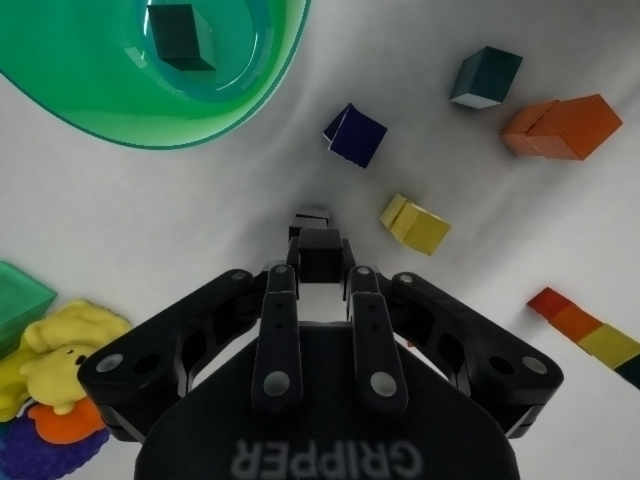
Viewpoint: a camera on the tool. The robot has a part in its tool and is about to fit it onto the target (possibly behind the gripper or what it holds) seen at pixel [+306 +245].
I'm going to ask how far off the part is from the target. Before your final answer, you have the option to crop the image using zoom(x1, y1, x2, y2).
zoom(280, 170, 390, 280)
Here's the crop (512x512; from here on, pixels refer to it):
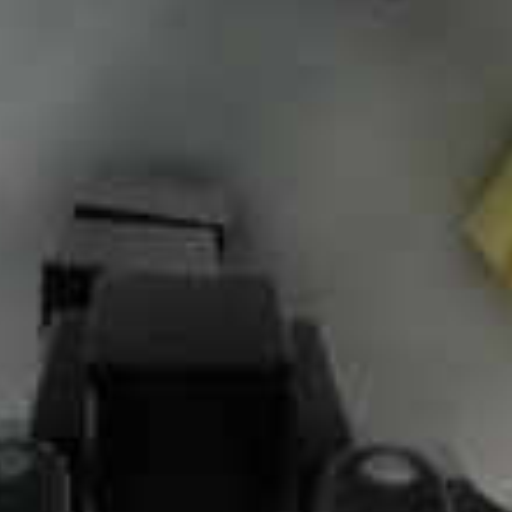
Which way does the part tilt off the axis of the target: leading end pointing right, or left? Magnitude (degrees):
Left, 2 degrees
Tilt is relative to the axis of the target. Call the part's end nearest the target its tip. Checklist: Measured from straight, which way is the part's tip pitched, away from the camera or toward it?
The tip is pitched 7° toward the camera.
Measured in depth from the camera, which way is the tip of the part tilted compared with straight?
Toward the camera
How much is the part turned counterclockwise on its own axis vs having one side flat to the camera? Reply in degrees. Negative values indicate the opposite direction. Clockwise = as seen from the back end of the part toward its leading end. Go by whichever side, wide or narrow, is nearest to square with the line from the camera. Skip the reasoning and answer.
-2
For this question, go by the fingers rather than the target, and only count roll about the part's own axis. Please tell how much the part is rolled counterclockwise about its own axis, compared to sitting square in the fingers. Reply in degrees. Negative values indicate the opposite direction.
+1
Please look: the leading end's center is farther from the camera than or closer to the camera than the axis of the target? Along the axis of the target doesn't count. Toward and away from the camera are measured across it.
Closer
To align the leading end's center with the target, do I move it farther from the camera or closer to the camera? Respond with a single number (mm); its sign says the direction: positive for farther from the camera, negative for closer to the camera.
+2.6
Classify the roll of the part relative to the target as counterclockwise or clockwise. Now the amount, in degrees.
Counterclockwise, 4 degrees
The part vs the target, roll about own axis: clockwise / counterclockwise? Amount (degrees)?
Counterclockwise, 4 degrees
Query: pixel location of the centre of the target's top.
(124, 351)
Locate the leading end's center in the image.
(185, 349)
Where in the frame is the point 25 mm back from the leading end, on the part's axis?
(188, 448)
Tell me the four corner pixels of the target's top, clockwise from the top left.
(41, 262), (218, 276), (203, 435), (35, 422)
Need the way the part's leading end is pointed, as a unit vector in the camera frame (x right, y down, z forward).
[-0.01, -0.48, 0.88]
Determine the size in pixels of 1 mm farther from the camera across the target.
6.2
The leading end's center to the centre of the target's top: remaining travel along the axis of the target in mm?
3.4 mm
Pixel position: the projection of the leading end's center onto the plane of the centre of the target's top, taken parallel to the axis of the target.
(185, 340)
